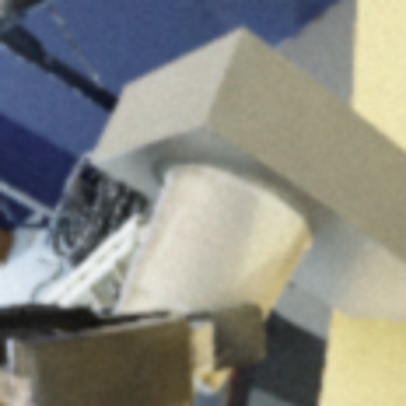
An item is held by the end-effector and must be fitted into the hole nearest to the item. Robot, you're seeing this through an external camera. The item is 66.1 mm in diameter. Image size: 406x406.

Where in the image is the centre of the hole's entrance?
(233, 201)

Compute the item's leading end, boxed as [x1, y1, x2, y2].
[167, 162, 312, 252]

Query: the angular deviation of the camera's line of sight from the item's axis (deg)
68.7°

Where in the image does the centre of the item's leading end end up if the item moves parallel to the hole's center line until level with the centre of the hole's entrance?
(243, 197)

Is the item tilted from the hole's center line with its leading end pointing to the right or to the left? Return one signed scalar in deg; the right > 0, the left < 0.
+4.6

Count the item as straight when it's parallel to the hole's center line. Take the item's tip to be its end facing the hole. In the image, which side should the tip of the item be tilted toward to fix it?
Left

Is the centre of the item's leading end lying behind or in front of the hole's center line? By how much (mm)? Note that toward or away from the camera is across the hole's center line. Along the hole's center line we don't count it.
Hard to tell from this view: somewhere between 16 mm in front and 3 mm behind. I'd look again from closer, or from another side.

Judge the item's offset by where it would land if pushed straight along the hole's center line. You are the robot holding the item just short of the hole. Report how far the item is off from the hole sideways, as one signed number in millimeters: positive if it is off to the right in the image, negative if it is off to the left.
+4 mm
